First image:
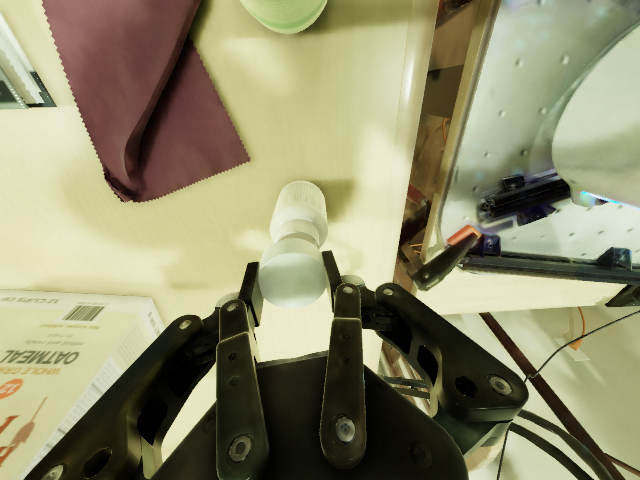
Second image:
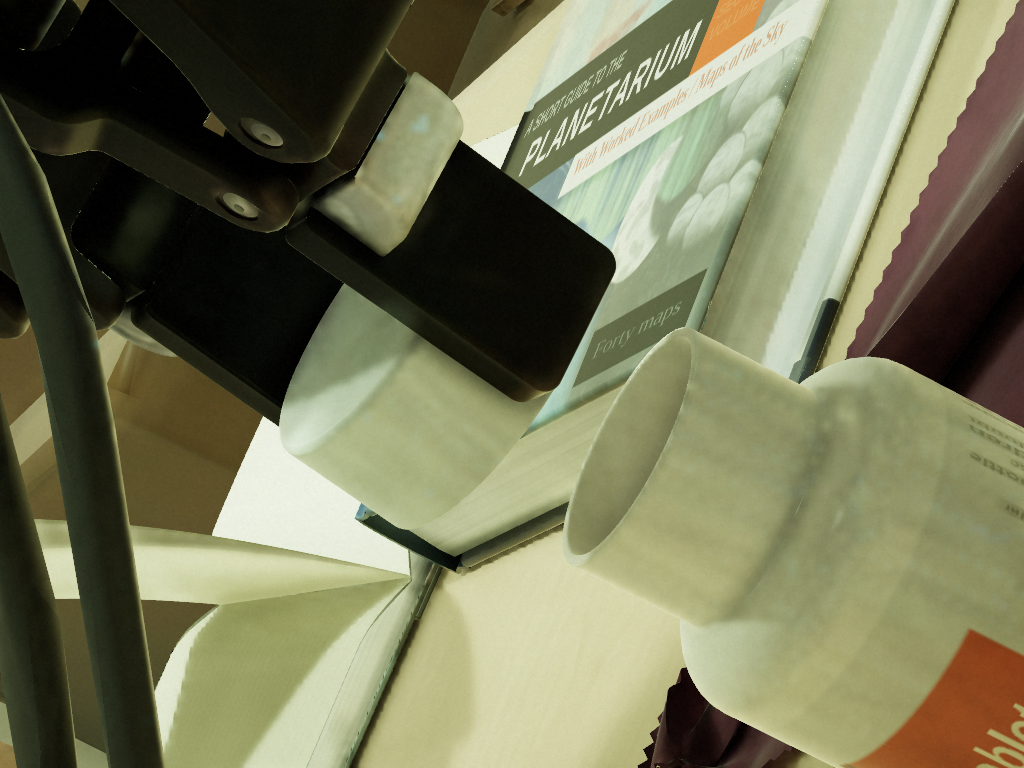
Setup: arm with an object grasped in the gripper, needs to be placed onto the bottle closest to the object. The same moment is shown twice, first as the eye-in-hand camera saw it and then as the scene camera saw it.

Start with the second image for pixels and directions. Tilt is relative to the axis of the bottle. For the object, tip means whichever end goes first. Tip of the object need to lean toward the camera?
Yes
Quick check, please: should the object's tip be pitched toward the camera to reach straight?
Yes
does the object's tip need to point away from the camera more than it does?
no
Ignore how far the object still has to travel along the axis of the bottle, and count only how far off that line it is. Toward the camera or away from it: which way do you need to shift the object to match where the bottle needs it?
Toward
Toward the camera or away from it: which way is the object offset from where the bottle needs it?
Away
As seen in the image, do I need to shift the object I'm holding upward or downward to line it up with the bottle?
upward
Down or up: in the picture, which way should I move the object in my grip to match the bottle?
up
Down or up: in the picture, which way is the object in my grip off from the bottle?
down
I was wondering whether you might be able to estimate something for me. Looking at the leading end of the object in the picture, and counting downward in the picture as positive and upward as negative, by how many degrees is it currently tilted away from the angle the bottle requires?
+7°
